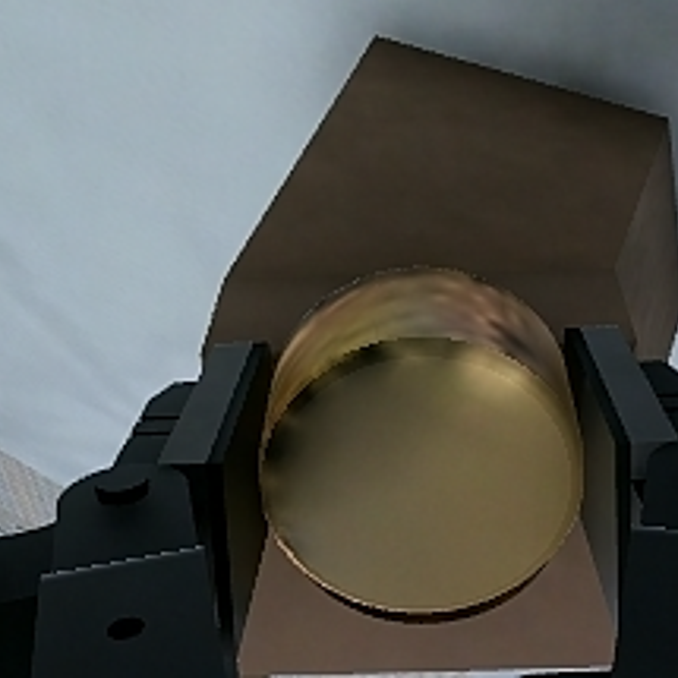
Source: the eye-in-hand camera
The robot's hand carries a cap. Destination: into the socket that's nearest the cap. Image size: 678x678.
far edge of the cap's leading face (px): (420, 523)
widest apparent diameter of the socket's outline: 277 px
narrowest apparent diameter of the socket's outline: 220 px
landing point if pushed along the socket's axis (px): (420, 376)
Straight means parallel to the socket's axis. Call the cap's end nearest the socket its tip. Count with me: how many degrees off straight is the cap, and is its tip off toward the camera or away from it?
3 degrees, away from the camera.
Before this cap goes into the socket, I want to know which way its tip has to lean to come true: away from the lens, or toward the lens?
Toward the lens
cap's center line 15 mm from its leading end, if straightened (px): (420, 473)
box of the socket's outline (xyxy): [285, 403, 561, 623]
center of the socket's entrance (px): (423, 518)
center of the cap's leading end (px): (420, 399)
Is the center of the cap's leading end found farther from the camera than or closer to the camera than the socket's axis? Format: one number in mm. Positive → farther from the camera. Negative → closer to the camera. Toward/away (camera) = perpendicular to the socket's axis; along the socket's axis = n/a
-25.2
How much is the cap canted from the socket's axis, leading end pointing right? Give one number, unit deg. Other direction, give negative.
-1
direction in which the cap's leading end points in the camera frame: [-0.02, -0.33, 0.94]
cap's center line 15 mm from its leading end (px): (422, 468)
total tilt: 3 deg
